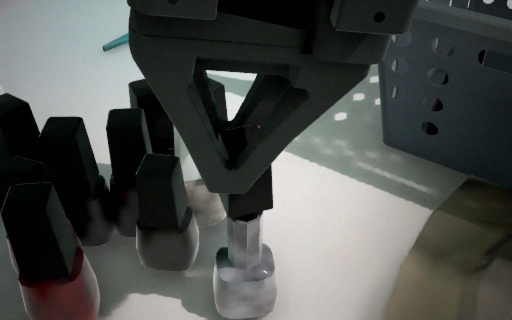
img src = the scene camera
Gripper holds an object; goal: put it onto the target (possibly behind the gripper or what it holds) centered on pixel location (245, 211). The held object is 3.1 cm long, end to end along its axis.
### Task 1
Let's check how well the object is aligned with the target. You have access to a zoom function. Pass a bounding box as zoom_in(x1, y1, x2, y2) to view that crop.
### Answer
zoom_in(160, 100, 310, 250)
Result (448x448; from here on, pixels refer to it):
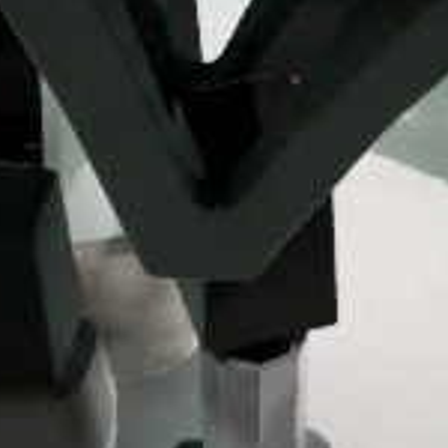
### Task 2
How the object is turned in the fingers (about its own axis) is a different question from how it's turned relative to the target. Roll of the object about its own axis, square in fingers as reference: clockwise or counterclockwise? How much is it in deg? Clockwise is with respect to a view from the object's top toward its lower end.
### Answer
12 deg counterclockwise
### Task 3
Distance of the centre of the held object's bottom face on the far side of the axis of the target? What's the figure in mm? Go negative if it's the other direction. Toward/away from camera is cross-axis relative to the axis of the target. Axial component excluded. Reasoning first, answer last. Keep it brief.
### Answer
Lower end at (252,290), target at (254,332)
Gap along the axis ≈ 4.0 mm
Pushed straight on, it lands at (252,311)
Its miss has a component of 21.3 px farther from the camera
Scale that way ≈ 5.04 px/mm
Offset = 21.3 / 5.04 = 4.2 mm
Answer: 4.2
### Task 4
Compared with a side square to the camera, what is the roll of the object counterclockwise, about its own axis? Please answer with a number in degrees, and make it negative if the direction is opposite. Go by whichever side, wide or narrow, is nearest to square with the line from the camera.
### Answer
17
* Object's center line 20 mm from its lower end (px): (252,180)
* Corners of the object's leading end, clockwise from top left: (166,258), (297,232), (342,323), (203,354)
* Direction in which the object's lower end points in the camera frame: [-0.01, 0.77, 0.64]
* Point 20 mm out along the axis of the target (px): (254,223)
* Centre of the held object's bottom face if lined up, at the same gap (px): (254,311)
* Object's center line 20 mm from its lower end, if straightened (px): (252,179)
